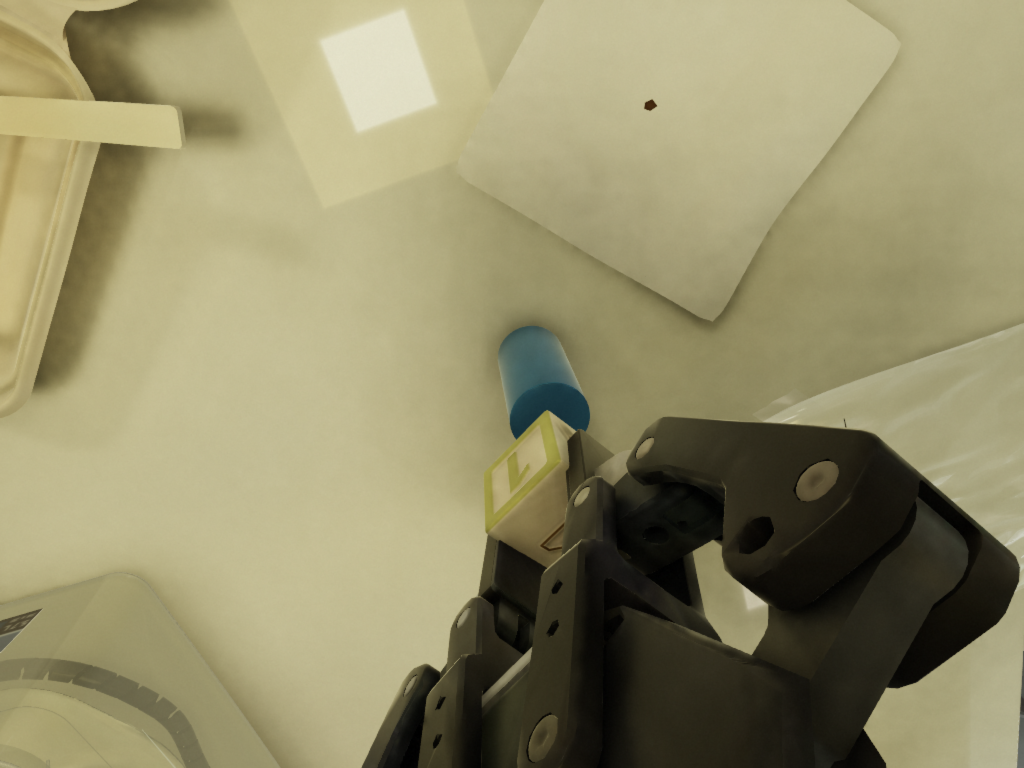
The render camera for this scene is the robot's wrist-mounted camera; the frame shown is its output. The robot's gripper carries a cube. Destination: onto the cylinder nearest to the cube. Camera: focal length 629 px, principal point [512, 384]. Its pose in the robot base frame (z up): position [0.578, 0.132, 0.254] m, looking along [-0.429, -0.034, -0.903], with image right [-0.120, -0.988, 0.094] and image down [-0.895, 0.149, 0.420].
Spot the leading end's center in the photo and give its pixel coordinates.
[550, 467]
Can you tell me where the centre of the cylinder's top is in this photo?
[550, 419]
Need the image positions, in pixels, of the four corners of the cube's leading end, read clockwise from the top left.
[545, 406], [618, 462], [555, 523], [482, 473]
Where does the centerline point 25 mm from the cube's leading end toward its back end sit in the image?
[562, 516]
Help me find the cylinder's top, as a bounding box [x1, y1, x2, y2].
[509, 382, 590, 454]
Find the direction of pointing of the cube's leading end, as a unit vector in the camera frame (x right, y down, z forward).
[-0.07, -0.41, 0.91]
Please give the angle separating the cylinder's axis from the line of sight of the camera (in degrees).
29.6°
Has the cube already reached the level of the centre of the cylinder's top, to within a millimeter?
No
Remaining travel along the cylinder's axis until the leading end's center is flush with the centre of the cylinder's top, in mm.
30.7 mm
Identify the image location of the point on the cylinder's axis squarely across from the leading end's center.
[565, 466]
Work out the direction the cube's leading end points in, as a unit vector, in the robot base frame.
[-0.01, -0.02, -1.00]
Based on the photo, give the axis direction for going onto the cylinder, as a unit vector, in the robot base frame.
[0.00, 0.00, -1.00]
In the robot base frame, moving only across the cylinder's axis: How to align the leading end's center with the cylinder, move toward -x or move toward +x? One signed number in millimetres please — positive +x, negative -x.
-0.4
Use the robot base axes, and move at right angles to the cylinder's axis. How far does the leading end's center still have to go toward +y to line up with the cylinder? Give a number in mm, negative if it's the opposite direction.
-4.5
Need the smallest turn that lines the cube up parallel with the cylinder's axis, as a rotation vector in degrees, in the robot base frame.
[1, -1, 0]
